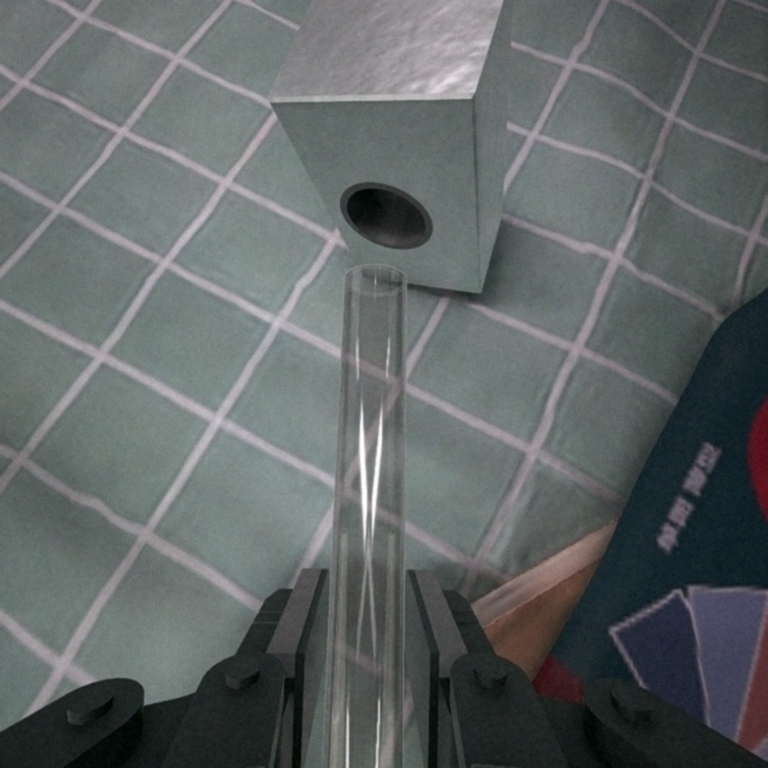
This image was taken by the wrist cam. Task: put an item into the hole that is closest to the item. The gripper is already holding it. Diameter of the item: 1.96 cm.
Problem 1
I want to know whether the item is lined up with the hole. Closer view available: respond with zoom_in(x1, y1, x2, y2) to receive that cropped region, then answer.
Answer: zoom_in(160, 10, 620, 470)
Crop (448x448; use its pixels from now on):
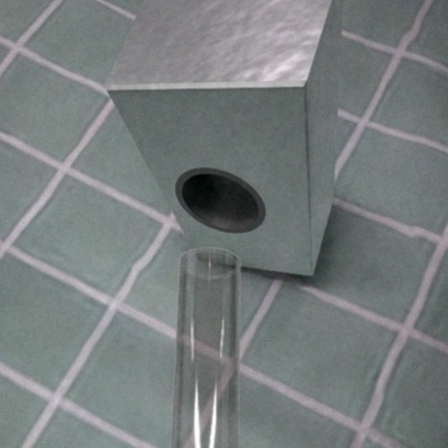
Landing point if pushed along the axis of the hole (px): (220, 230)
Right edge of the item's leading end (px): (240, 266)
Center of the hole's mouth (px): (220, 204)
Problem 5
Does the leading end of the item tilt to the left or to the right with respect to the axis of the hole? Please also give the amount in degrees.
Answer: Left, 16°
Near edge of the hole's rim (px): (228, 178)
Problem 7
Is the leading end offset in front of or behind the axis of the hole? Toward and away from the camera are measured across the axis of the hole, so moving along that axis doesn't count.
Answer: Behind
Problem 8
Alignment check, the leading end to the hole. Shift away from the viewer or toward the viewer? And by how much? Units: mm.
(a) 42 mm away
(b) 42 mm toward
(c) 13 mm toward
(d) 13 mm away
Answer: c
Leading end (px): (209, 262)
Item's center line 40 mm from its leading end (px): (206, 389)
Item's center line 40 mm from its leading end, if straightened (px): (169, 383)
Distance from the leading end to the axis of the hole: 13 mm
